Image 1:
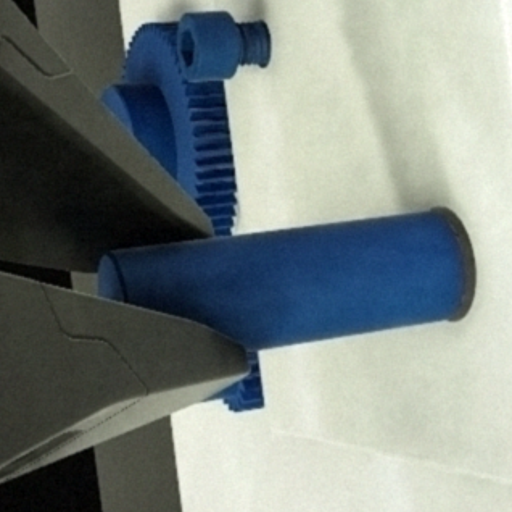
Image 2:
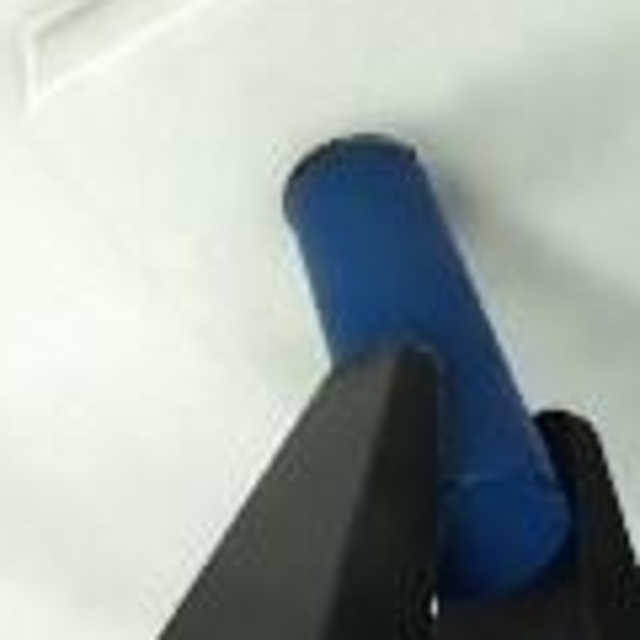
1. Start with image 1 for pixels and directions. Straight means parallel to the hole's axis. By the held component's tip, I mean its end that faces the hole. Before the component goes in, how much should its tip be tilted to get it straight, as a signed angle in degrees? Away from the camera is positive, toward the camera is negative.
+2°
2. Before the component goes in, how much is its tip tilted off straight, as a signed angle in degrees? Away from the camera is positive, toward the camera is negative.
-2°
